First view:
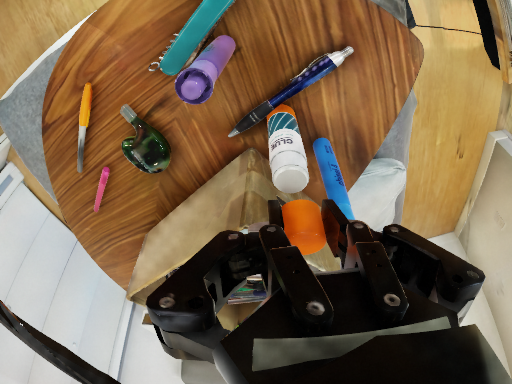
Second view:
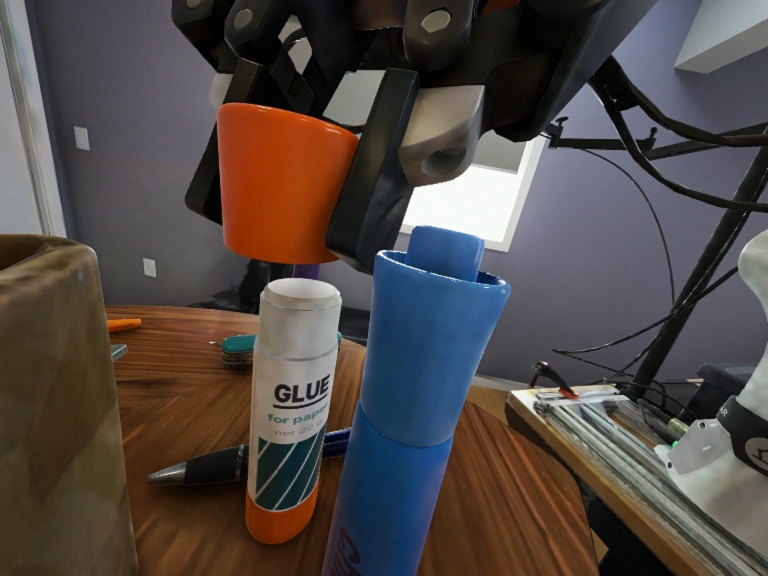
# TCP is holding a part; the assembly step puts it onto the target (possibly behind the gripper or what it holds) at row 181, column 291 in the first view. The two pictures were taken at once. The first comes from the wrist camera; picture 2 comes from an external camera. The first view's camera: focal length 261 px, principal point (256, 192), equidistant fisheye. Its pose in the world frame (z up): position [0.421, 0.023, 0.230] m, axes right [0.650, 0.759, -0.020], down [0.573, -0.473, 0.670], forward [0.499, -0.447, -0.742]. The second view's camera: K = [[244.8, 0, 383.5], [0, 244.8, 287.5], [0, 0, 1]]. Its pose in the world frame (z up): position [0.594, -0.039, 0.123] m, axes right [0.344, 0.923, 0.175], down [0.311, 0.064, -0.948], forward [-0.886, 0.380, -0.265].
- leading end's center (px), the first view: (299, 212)
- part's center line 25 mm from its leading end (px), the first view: (303, 245)
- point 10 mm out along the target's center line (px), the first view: (292, 192)
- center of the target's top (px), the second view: (304, 286)
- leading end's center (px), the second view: (291, 246)
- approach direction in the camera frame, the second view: [-0.17, 0.95, 0.26]
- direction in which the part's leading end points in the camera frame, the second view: [-0.16, 0.91, 0.37]
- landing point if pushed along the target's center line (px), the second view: (286, 301)
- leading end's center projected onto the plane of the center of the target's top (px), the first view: (296, 197)
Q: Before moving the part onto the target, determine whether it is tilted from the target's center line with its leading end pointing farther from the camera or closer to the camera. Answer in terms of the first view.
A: closer
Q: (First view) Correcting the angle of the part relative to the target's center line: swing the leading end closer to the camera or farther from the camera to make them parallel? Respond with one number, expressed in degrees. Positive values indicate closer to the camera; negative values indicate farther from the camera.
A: -7
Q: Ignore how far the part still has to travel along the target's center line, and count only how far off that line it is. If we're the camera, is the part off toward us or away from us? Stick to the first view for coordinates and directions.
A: away from us
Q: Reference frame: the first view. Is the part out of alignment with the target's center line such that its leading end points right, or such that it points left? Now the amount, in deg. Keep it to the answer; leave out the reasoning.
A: 0 degrees
